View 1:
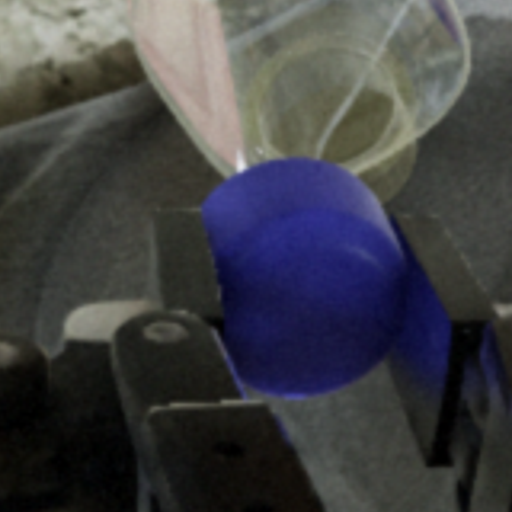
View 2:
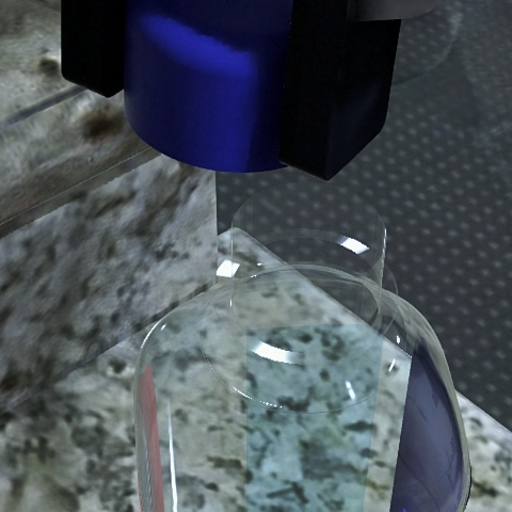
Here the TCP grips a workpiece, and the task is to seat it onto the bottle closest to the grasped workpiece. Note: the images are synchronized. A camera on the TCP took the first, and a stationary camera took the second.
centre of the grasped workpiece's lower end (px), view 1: [287, 250]
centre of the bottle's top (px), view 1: [343, 154]
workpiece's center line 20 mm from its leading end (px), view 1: [309, 320]
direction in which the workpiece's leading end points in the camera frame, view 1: [-0.06, -0.37, 0.93]
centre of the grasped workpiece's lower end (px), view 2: [231, 111]
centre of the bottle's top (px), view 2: [309, 231]
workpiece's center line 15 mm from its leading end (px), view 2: [237, 23]
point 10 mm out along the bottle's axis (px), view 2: [311, 184]
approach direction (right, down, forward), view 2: [-0.11, 0.70, 0.71]
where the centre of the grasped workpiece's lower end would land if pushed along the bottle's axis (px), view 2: [233, 223]
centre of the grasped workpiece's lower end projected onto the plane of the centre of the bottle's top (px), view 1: [272, 176]
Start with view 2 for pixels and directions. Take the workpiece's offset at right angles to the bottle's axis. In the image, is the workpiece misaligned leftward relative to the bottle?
Yes
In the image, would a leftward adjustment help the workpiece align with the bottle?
No
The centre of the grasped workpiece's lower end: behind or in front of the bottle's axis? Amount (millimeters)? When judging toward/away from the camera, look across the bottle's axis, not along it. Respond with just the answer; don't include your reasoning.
behind, 2 mm
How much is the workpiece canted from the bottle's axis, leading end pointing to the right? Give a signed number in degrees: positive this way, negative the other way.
-4
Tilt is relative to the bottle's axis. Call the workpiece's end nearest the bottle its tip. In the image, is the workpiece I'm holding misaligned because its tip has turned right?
No
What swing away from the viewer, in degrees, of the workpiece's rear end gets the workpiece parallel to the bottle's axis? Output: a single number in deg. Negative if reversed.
-3
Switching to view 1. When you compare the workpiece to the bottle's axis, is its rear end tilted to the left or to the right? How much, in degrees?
right, 3 deg
